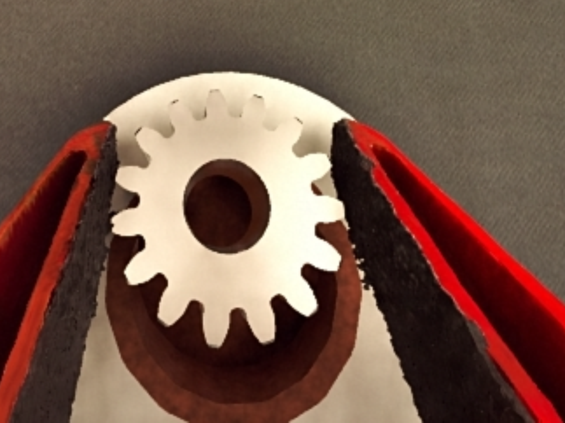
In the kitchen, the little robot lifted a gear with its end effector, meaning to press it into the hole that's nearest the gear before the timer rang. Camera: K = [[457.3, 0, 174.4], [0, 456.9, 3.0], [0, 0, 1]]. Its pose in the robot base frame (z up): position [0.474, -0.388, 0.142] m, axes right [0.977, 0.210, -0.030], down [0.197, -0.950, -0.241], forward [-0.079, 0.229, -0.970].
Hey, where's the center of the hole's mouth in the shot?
(231, 282)
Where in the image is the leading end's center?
(218, 210)
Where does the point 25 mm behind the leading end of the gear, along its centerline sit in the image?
(226, 204)
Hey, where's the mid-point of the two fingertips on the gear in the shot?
(221, 161)
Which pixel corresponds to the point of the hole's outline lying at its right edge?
(337, 283)
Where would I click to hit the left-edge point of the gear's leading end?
(125, 209)
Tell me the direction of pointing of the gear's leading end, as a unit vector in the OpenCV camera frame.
[0.03, 0.45, 0.89]
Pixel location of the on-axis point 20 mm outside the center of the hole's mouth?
(241, 319)
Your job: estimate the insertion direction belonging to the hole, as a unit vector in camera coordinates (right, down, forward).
[0.03, 0.24, 0.97]
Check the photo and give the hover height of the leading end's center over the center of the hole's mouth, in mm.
5 mm
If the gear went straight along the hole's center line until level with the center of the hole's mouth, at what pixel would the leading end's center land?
(216, 205)
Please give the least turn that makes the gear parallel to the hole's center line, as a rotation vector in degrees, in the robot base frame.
[12, 2, 0]
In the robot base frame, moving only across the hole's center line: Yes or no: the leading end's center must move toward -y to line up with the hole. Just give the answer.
Yes
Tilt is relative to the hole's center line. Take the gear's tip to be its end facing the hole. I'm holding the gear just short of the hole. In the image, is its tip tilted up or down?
Down
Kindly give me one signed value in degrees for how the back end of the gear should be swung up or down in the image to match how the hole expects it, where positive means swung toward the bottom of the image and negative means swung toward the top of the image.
+13°
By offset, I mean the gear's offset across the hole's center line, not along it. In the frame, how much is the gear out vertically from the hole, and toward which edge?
17 mm, toward the top edge
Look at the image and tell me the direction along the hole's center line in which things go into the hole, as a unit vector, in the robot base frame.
[0.00, 0.00, -1.00]
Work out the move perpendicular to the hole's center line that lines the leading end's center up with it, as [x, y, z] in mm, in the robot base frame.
[6.5, -15.5, 0.0]
